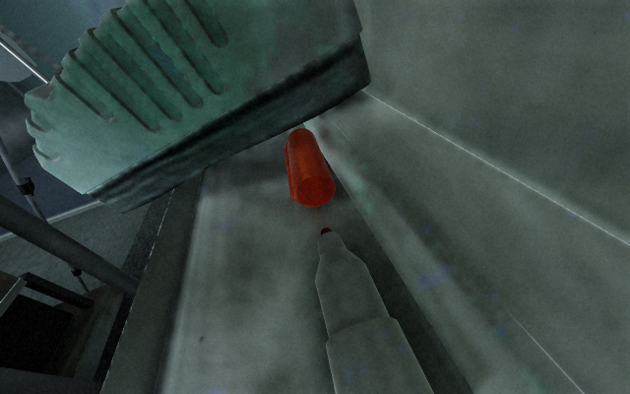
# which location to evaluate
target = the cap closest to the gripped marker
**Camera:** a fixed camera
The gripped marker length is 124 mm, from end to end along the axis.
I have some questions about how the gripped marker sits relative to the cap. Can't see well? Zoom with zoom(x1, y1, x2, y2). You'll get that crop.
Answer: zoom(210, 140, 400, 330)
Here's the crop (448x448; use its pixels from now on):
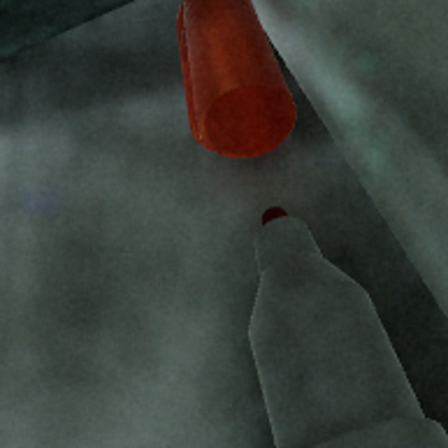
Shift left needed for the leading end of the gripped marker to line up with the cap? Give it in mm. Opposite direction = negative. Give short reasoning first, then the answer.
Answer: Leading end at (272, 211), cap at (247, 121)
Gap along the axis ≈ 18.8 mm
Pushed straight in, it lands at (248, 123)
Its miss has a component of 0.2 px right
Scale that way ≈ 6.25 px/mm
Offset = 0.2 / 6.25 = 0.0 mm
=> 0.0
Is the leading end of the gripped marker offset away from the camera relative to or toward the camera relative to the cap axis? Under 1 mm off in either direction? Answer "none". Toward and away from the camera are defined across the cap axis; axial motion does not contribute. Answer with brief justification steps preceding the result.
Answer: Leading end at (272, 211), cap at (247, 121)
Gap along the axis ≈ 18.8 mm
Pushed straight in, it lands at (248, 123)
Its miss has a component of 2.0 px away from the camera
Scale that way ≈ 4.8 px/mm
Offset = 2.0 / 4.8 = 0.4 mm
=> none
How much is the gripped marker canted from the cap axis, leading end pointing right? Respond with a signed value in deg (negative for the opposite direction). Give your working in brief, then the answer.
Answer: Leading end at (272, 211)
20 mm back along its center line: (321, 353)
If it were straight, that would be at (310, 355)
The difference has a component of 10.9 px right
At about 9.63 px/mm, that's 10.9 / 9.63 = 1.1 mm
Its tail end leans asin(1.1 / 20) = 3° that way, so its leading end points left
=> -3
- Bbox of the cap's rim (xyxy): [203, 85, 290, 154]
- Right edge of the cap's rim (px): (290, 110)
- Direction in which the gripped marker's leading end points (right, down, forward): [-0.22, -0.63, 0.75]
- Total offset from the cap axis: 0.4 mm
